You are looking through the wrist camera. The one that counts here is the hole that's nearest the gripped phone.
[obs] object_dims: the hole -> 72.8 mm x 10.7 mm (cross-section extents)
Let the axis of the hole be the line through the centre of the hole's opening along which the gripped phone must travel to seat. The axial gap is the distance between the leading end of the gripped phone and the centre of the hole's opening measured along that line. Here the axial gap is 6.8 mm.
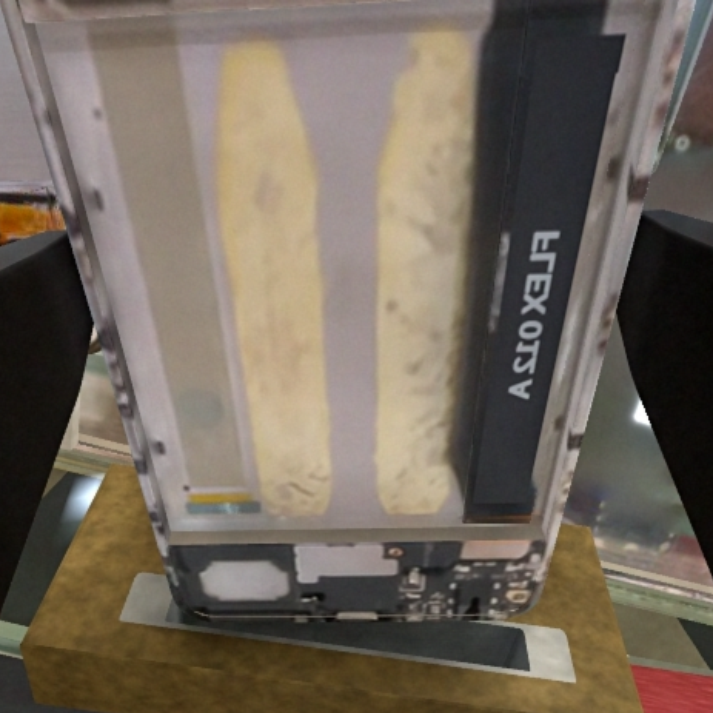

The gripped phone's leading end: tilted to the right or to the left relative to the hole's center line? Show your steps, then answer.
Leading end at [353, 610]
50 mm back along its center line: [347, 399]
If it were straight, that would be at [397, 393]
The difference has a component of 47.1 px to the left
At about 6.73 px/mm, that's 47.1 / 6.73 = 7.0 mm
Its rear end leans asin(7.0 / 50) = 8° that way, so its leading end points to the right
Answer: right

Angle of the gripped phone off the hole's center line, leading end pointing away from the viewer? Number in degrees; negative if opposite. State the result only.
4

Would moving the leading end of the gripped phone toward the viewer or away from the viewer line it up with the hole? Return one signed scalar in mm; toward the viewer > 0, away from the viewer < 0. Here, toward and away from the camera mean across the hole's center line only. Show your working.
Leading end at [353, 610], hole at [348, 625]
Gap along the axis ≈ 6.8 mm
Pushed straight in, it lands at [349, 632]
Its miss has a component of 7.1 px toward the viewer
Scale that way ≈ 3.89 px/mm
Offset = 7.1 / 3.89 = 1.8 mm
Answer: -1.8

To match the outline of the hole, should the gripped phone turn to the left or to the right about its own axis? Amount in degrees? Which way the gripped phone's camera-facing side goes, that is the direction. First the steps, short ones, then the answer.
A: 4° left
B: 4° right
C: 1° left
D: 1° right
Across its leading end, its midline runs from [199, 611] to [512, 609]
Matched to the hole, that would run from [200, 604] to [514, 617]
So it's rolled about 4° to the right
Answer: A

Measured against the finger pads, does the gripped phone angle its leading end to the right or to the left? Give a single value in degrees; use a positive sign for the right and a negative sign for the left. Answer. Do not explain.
1
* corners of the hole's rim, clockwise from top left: [177, 581], [523, 628], [530, 671], [164, 621]
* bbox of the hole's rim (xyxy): [164, 581, 530, 671]
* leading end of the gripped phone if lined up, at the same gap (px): [353, 603]
